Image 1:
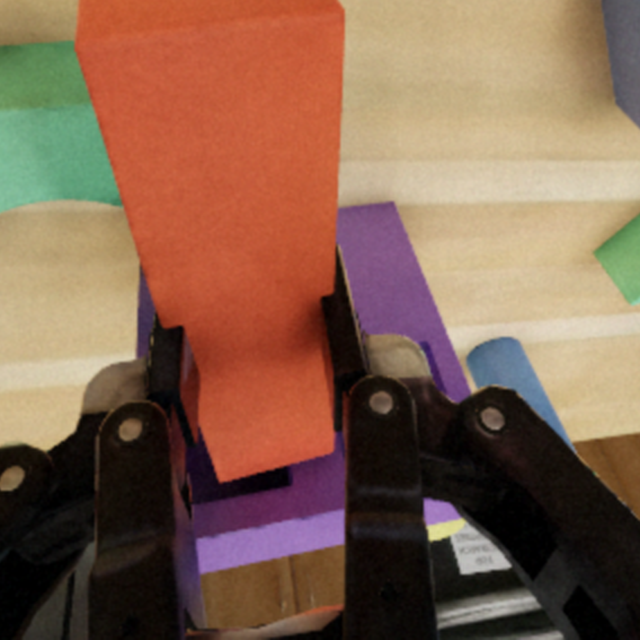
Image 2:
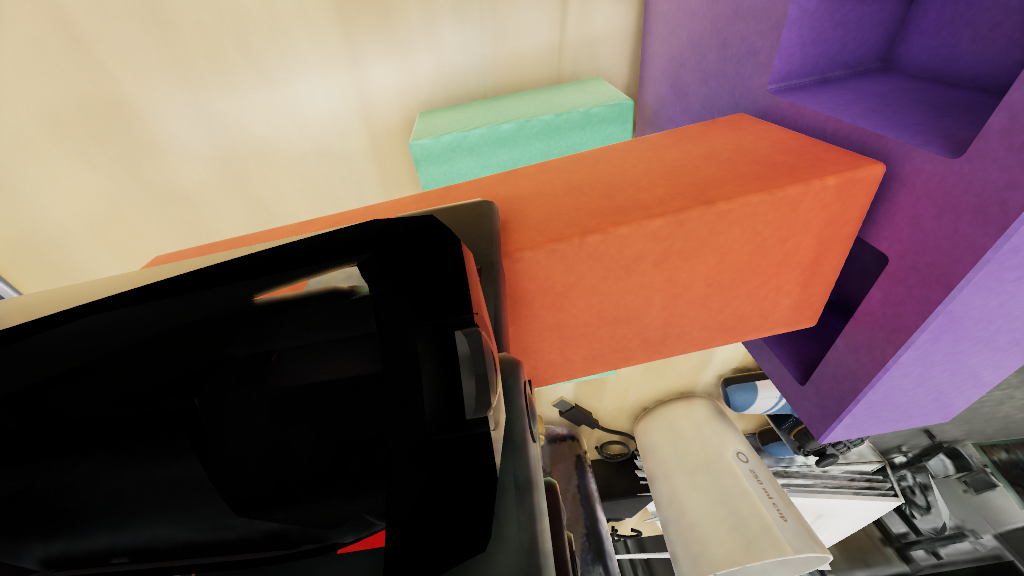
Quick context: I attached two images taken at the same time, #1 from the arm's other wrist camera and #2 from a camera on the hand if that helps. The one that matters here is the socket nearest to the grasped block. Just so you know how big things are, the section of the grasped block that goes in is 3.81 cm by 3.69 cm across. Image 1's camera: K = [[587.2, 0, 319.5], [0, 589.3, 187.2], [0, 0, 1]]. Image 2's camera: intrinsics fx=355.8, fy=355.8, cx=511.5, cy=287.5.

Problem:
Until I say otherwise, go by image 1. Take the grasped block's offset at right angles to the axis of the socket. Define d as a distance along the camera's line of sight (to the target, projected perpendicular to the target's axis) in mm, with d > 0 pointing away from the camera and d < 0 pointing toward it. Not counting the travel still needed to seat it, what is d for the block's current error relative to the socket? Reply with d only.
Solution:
3
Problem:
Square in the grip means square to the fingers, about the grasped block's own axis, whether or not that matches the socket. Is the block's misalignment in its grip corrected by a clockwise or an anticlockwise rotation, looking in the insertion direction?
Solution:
Clockwise
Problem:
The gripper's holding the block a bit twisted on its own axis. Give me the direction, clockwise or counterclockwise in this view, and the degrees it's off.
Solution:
Counterclockwise, 7°
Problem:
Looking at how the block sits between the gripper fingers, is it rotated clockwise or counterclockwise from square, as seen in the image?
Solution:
Counterclockwise
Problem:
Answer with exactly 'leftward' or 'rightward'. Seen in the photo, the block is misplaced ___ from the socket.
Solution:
rightward
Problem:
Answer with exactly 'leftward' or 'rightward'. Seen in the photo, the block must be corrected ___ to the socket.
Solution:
leftward
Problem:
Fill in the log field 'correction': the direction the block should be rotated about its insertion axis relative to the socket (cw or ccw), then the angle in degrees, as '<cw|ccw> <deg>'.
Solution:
cw 3
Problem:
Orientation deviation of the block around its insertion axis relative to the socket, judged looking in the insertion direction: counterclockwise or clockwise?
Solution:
counterclockwise
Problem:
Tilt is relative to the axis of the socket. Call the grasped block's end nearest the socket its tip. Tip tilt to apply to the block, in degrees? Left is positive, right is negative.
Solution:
+2°
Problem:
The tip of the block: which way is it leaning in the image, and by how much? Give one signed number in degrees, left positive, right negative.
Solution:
-2°
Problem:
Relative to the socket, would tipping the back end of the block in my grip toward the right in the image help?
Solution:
Yes
